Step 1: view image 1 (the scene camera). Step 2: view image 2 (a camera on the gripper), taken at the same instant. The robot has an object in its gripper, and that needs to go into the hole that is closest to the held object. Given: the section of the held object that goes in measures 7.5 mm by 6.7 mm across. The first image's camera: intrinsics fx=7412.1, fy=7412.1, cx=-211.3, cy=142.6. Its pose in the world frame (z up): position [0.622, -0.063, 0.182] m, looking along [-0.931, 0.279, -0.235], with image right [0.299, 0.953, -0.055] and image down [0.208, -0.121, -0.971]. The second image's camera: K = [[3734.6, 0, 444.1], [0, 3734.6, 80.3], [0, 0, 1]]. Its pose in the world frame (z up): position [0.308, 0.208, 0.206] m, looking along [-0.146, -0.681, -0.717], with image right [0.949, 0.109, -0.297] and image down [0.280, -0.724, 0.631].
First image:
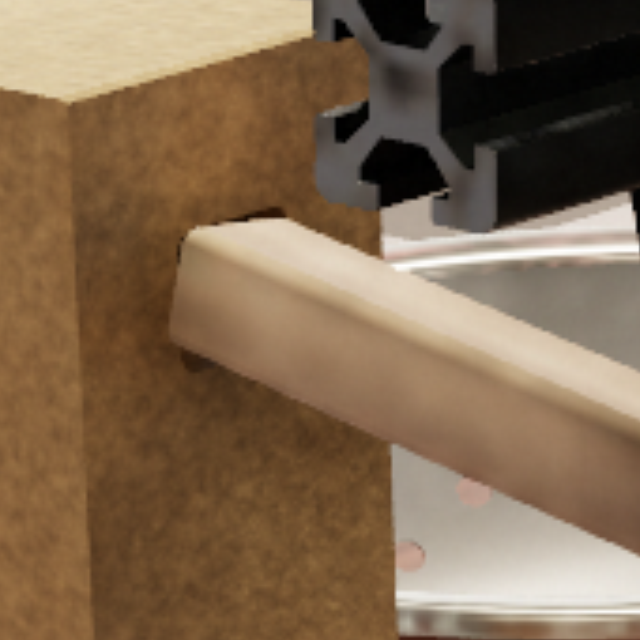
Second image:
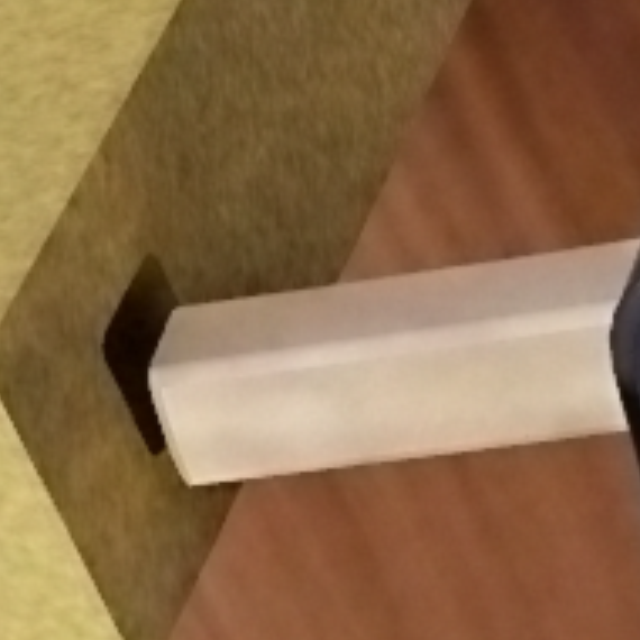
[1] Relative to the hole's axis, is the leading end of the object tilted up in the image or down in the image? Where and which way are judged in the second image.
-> down
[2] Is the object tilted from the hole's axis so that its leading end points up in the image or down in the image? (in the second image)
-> down
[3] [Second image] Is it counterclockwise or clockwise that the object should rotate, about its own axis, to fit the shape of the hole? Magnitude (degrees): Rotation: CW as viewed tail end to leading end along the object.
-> counterclockwise, 7°
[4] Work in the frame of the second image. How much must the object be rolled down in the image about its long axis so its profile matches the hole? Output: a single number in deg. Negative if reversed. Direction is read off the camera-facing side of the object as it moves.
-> 7
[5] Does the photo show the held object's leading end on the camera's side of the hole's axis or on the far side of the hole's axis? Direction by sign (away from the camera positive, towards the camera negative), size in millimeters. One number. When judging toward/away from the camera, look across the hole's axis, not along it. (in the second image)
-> 0.4
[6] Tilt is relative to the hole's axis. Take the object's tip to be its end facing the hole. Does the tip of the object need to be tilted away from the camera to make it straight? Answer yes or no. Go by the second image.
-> yes
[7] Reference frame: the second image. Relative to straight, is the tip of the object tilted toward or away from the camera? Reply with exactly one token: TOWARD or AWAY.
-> TOWARD
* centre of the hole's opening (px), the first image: (235, 289)
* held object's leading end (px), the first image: (219, 276)
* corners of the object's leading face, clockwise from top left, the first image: (178, 223), (278, 209), (259, 329), (159, 344)
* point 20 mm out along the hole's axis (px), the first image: (520, 349)
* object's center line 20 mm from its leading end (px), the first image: (501, 397)
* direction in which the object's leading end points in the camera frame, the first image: [-0.67, -0.29, 0.69]
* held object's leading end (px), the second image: (171, 397)
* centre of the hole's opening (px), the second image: (153, 354)
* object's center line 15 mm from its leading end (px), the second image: (447, 362)
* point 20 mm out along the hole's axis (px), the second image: (508, 345)
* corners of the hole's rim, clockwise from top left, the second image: (151, 243), (206, 363), (155, 465), (97, 344)
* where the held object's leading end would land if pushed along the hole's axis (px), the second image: (158, 397)
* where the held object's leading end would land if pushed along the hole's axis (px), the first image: (208, 274)
